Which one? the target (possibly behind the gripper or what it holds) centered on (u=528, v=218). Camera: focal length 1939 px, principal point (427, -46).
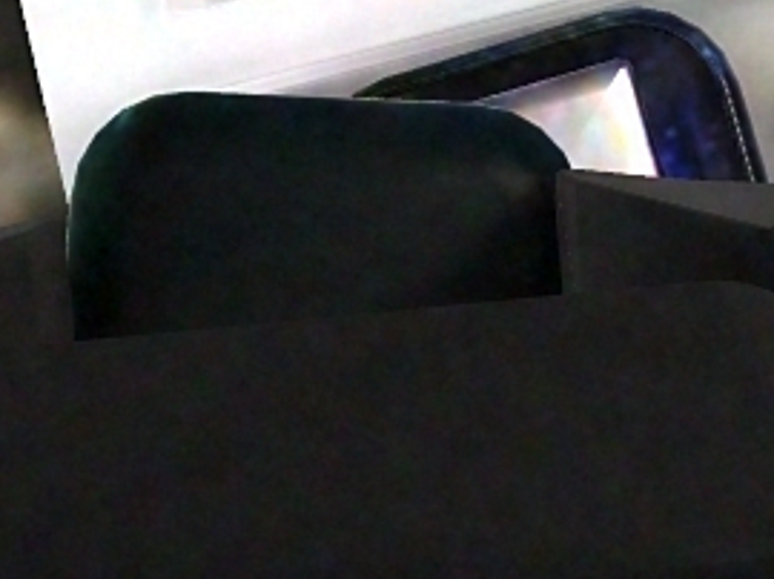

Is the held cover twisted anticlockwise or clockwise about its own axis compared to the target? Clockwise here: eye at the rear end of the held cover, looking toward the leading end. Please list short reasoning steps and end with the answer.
Across its leading end, its midline runs from (62, 302) to (581, 324)
Matched to the target, that would run from (70, 385) to (570, 241)
So it's rolled about 18° clockwise
=> clockwise
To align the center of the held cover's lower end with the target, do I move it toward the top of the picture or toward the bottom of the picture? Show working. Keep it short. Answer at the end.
Leading end at (322, 313), target at (528, 218)
Gap along the axis ≈ 32.2 mm
Pushed straight on, it lands at (398, 273)
Its miss has a component of 57.9 px toward the bottom of the picture
Scale that way ≈ 9.59 px/mm
Offset = 57.9 / 9.59 = 6.0 mm
=> up
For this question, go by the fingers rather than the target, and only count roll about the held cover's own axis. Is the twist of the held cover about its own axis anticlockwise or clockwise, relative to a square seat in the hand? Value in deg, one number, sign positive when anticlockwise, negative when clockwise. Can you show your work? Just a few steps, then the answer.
Across its leading end, its midline runs from (62, 302) to (581, 324)
Square in the fingers, that would run from (62, 338) to (579, 288)
So it's rolled about 8° clockwise
=> -8
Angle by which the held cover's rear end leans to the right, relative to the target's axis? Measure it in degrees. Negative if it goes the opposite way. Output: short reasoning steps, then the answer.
Leading end at (322, 313)
10 mm back along its center line: (318, 317)
If it were straight, that would be at (292, 328)
The difference has a component of 24.7 px to the right
At about 11.5 px/mm, that's 24.7 / 11.5 = 2.1 mm
Its rear end leans asin(2.1 / 10) = 12° that way, so its leading end points to the left
=> 12
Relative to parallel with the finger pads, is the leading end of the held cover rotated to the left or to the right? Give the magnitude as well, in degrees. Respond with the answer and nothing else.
0 degrees
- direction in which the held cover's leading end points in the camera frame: [-0.02, 0.15, 0.99]
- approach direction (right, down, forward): [0.20, 0.05, 0.98]
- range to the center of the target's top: 20.4 cm
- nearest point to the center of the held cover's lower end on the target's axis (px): (475, 248)
